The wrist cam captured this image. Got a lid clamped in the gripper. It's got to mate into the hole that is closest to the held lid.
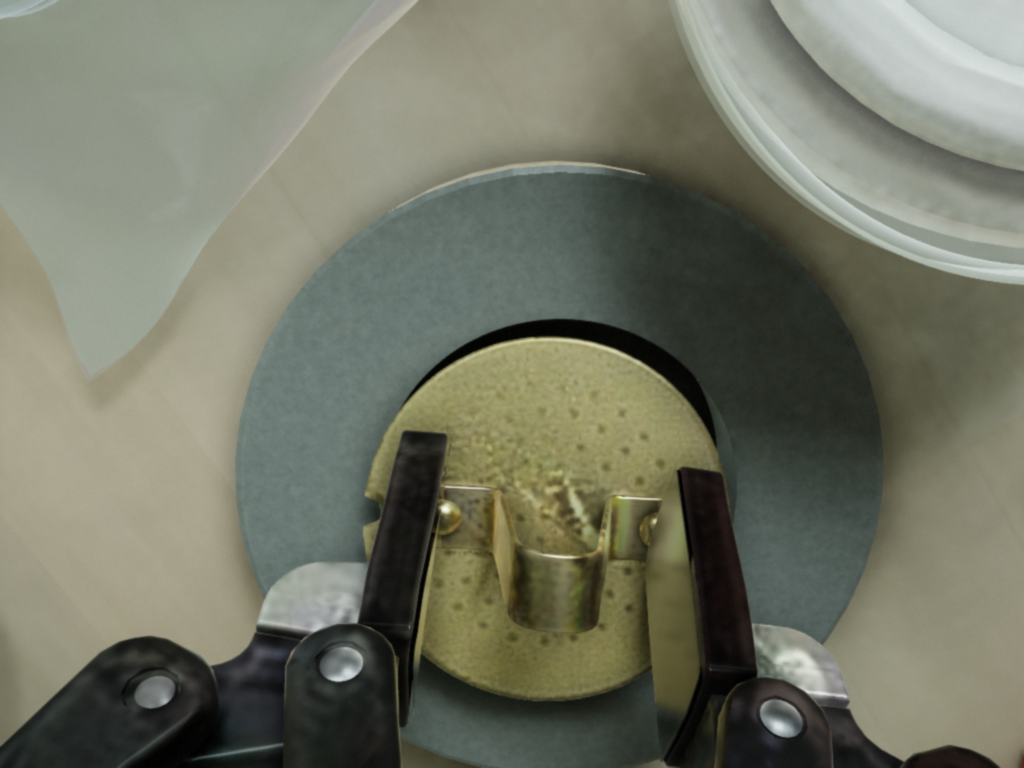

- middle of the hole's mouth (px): (558, 497)
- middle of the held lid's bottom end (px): (547, 519)
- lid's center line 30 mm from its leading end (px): (564, 572)
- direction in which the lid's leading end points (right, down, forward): [-0.03, -0.09, 1.00]
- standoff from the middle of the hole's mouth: 5.6 mm
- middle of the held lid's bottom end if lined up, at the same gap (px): (560, 510)
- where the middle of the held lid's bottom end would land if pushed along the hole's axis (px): (546, 506)
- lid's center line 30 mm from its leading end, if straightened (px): (555, 608)

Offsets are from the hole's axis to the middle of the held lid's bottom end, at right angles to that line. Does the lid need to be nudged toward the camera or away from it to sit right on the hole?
Toward it

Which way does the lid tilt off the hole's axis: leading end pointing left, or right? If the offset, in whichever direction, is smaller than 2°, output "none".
left

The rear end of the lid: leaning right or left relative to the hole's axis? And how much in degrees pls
right, 3°

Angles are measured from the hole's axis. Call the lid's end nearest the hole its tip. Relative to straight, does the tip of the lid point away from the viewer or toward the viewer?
away

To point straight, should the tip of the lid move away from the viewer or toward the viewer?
toward
